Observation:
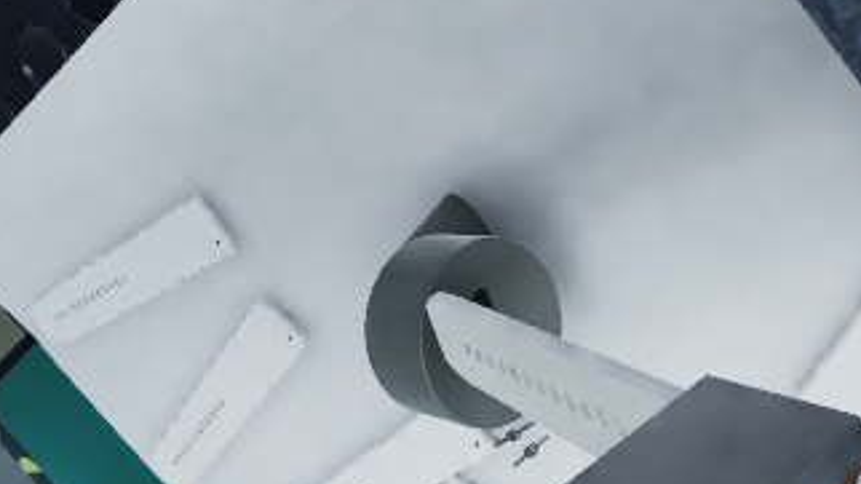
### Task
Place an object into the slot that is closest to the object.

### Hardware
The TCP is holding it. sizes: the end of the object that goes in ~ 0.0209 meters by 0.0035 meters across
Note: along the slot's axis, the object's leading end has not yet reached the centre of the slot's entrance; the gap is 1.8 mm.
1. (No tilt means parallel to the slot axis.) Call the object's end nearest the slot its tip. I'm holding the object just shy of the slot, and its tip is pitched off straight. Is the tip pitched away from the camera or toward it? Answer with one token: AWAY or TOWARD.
AWAY
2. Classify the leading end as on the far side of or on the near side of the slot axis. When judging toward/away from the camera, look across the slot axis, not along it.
near side
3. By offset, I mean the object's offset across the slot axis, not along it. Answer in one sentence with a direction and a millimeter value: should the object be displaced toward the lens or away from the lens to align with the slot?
It should be displaced 19 mm away from the lens.
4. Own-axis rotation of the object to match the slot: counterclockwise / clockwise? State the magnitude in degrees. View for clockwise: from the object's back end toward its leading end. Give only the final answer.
counterclockwise, 5°
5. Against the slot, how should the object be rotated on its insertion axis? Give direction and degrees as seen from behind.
Anticlockwise 5°
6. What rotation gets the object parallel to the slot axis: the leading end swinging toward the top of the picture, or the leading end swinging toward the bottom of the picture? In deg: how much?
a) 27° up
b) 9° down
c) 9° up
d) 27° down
b
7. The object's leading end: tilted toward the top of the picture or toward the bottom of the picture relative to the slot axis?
up
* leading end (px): (437, 326)
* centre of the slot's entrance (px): (496, 332)
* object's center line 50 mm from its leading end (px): (568, 394)
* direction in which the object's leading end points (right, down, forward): [-0.38, -0.05, 0.92]
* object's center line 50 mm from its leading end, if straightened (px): (616, 356)
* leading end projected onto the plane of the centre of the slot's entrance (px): (432, 326)
